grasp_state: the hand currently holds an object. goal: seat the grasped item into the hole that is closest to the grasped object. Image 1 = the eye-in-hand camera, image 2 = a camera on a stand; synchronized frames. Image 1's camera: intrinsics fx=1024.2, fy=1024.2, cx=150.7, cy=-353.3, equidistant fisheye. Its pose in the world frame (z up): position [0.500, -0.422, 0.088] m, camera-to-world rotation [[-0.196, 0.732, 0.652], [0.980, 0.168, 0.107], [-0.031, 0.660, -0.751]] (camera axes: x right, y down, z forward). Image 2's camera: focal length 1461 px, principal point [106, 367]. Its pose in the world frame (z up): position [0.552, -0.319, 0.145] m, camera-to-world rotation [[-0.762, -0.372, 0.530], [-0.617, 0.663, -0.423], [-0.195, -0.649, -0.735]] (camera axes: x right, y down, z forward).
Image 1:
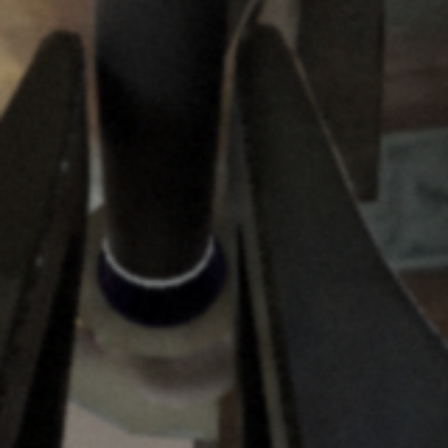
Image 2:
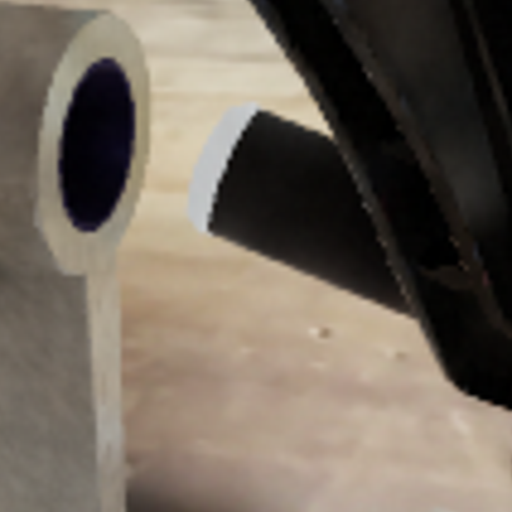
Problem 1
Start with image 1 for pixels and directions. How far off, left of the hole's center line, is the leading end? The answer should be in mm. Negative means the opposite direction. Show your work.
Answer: Leading end at [158, 252], hole at [161, 268]
Gap along the axis ≈ 11.3 mm
Pushed straight in, it lands at [163, 272]
Its miss has a component of 2.0 px right
Scale that way ≈ 7.51 px/mm
Offset = 2.0 / 7.51 = 0.3 mm
Final answer: -0.3

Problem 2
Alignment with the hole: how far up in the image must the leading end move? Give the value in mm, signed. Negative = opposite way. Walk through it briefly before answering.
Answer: Leading end at [158, 252], hole at [161, 268]
Gap along the axis ≈ 11.3 mm
Pushed straight in, it lands at [163, 272]
Its miss has a component of 3.9 px down in the image
Scale that way ≈ 6.86 px/mm
Offset = 3.9 / 6.86 = 0.6 mm
Final answer: 0.6

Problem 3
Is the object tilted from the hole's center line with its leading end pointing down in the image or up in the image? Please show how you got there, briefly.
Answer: Leading end at [158, 252]
30 mm back along its center line: [159, 105]
If it were straight, that would be at [138, 176]
The difference has a component of 74.8 px up in the image
At about 8.9 px/mm, that's 74.8 / 8.9 = 8.4 mm
Its rear end leans asin(8.4 / 30) = 16° that way, so its leading end points down in the image
Final answer: down

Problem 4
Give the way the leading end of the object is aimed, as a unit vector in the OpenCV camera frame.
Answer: [0.00, 0.91, 0.42]

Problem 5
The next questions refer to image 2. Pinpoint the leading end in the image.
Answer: [203, 158]

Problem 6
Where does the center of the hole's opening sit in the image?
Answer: [98, 146]

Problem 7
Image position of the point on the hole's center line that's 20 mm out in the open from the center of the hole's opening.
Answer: [290, 172]

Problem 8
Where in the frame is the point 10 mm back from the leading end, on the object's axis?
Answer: [299, 198]

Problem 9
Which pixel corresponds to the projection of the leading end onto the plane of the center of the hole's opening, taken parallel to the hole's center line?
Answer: [96, 143]
